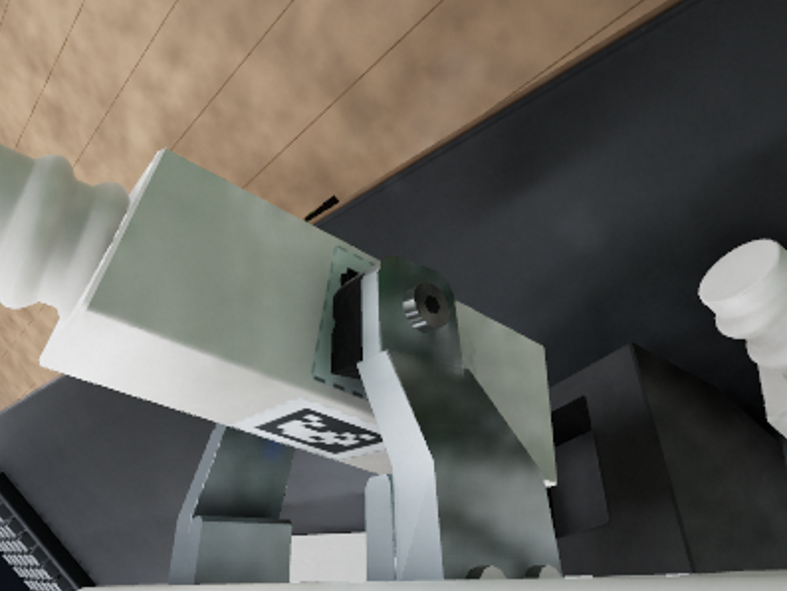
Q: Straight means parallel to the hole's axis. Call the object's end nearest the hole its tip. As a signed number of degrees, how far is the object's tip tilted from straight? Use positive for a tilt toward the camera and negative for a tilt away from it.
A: -10.0°
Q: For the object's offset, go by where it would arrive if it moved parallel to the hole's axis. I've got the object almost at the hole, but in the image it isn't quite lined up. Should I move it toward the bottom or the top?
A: bottom
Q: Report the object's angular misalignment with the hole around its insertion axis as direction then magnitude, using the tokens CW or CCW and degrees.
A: CW 7.7
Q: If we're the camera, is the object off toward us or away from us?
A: toward us
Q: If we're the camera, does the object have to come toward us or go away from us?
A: away from us
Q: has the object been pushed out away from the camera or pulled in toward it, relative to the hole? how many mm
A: pulled in toward the camera, 12.7 mm
